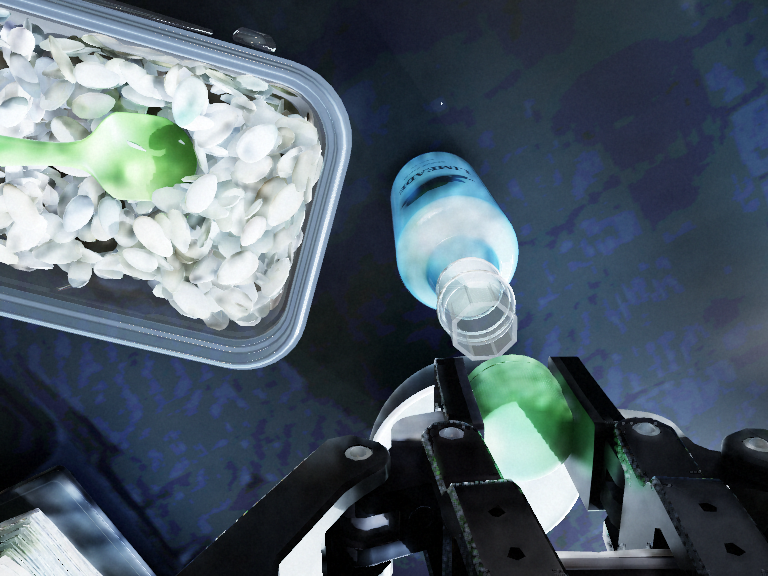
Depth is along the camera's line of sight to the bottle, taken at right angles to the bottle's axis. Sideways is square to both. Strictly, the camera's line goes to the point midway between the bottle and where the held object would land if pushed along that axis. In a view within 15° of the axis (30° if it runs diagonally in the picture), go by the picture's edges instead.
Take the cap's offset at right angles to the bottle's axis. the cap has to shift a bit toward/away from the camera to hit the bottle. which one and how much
toward, 3.6 mm
